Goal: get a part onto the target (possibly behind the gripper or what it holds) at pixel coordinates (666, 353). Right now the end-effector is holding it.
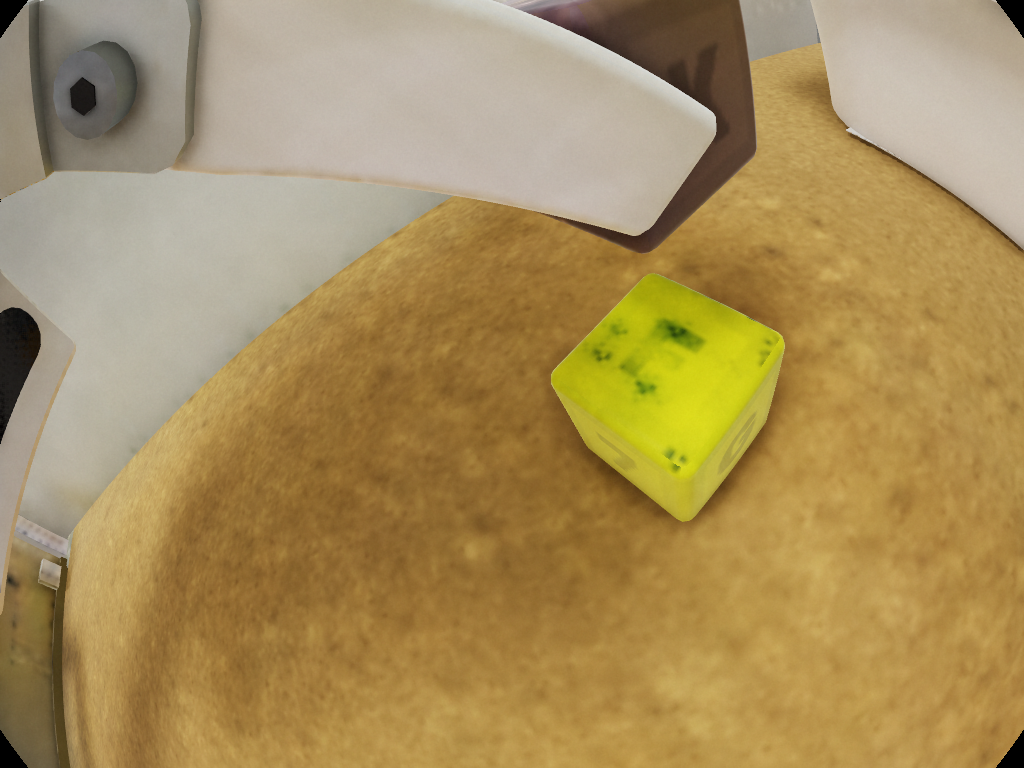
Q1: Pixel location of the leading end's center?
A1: (630,176)

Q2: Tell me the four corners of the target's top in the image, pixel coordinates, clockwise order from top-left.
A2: (649,267), (787,333), (684,475), (545,373)

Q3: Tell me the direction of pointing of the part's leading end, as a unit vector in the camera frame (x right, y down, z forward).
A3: [0.37, 0.52, 0.77]

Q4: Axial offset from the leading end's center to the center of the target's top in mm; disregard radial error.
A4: 26.0 mm

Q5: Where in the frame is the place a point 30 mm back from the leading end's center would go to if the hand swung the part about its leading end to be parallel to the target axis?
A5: (583,24)

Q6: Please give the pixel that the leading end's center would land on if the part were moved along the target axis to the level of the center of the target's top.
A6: (652,273)

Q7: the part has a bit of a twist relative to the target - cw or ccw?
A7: cw

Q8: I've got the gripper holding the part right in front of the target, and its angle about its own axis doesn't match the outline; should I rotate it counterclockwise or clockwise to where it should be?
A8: Rotate it 2° counterclockwise.

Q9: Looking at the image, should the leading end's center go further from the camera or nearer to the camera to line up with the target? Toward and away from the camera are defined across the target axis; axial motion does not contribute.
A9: Nearer

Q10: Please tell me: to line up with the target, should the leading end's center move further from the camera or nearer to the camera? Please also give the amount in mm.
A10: Nearer, 22.5 mm
